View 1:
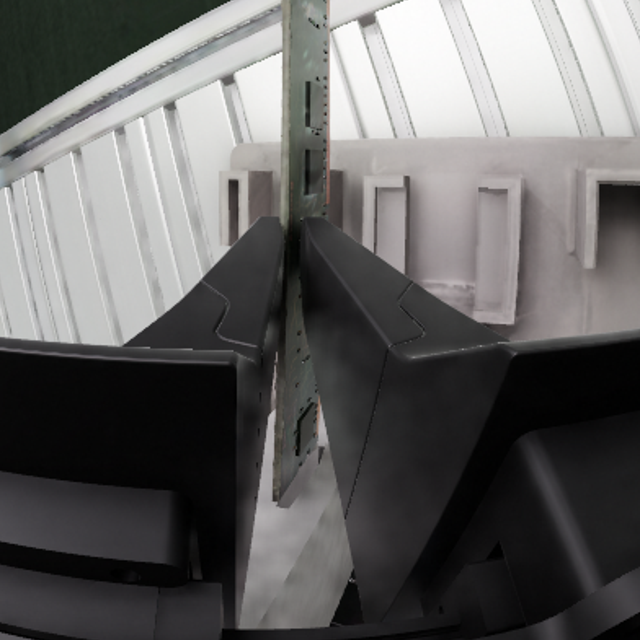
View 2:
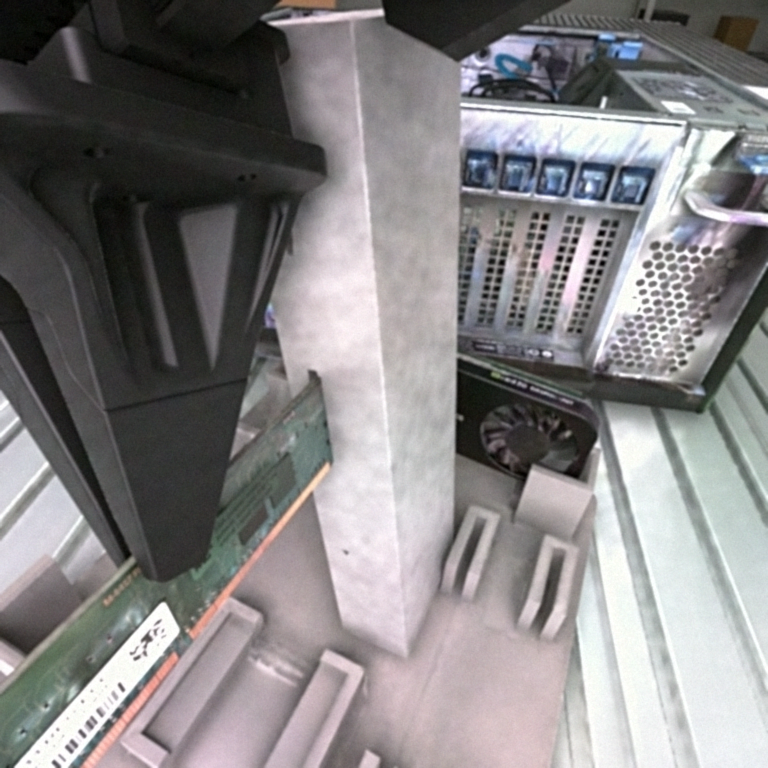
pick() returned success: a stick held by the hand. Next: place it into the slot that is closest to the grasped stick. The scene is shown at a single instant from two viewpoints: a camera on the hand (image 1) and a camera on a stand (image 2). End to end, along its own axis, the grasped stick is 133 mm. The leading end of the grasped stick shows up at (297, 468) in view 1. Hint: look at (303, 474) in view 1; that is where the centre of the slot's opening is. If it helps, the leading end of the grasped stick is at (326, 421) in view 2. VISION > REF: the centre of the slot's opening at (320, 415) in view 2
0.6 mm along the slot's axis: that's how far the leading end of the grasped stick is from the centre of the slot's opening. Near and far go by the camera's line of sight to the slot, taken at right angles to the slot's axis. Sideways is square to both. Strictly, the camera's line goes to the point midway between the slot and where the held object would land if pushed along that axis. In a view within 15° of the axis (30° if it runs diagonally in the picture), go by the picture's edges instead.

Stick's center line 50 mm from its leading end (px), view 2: (200, 562)
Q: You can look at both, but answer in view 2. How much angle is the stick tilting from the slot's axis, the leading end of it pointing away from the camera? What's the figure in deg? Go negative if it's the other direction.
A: 1
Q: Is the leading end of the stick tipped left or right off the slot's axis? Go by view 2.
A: Right
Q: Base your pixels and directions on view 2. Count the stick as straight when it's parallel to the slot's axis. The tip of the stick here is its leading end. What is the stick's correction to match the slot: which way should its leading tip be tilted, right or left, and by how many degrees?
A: Left, 2 degrees
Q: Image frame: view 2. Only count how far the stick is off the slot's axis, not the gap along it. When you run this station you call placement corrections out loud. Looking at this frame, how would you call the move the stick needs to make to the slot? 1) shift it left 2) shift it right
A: 1
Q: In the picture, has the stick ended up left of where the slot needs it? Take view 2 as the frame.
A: No
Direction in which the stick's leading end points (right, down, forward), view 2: [0.45, -0.54, 0.71]
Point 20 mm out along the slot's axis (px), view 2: (279, 463)
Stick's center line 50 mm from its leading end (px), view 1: (306, 268)
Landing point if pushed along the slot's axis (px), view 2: (327, 420)
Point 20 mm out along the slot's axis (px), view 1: (306, 400)
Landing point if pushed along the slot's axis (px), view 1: (297, 470)
